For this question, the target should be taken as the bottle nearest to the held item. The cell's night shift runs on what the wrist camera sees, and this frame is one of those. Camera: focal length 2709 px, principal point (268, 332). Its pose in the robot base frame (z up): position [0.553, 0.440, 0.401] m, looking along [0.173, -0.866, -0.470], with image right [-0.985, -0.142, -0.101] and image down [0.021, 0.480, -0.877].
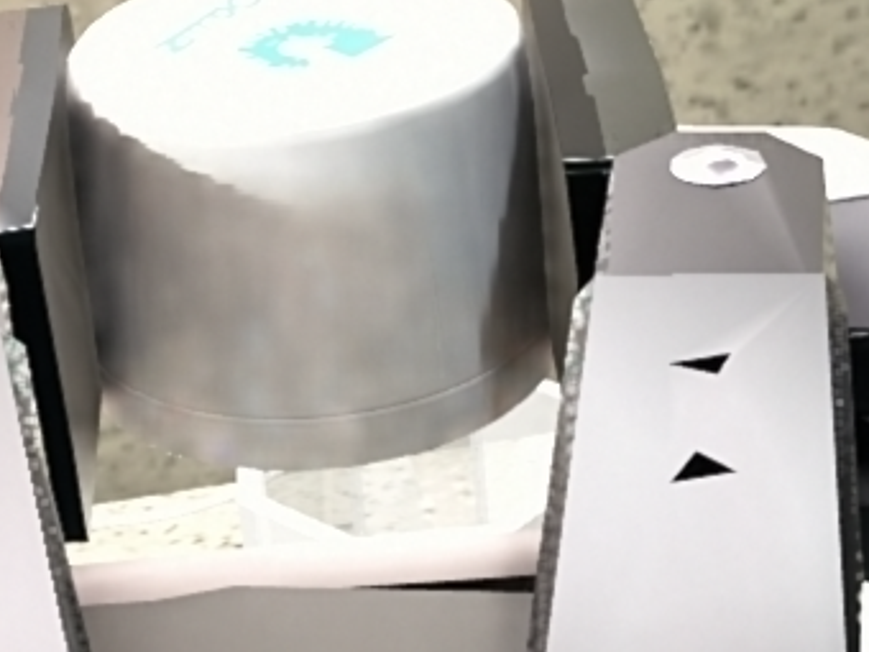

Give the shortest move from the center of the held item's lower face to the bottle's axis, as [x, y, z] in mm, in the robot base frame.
[-5.3, -2.8, 0.0]
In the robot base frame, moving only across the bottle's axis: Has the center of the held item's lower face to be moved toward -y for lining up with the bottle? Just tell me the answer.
yes
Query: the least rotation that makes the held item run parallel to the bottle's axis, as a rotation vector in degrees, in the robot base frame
[1, 0, 0]
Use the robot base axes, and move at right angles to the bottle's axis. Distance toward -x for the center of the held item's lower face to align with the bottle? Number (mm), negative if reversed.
5.3
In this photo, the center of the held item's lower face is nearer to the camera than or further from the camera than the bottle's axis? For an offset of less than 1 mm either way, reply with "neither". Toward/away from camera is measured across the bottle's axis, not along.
nearer
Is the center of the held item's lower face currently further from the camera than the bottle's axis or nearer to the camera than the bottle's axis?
nearer
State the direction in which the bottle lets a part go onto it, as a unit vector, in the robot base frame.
[0.00, 0.00, -1.00]
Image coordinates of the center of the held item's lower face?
(323, 348)
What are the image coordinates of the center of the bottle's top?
(415, 447)
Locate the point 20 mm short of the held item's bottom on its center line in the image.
(296, 80)
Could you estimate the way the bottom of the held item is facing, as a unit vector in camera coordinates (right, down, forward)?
[0.10, 0.87, 0.48]
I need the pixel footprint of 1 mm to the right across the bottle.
14.1
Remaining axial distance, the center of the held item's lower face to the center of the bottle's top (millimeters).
9.7 mm
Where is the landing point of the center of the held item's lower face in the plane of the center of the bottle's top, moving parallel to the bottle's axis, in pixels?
(336, 469)
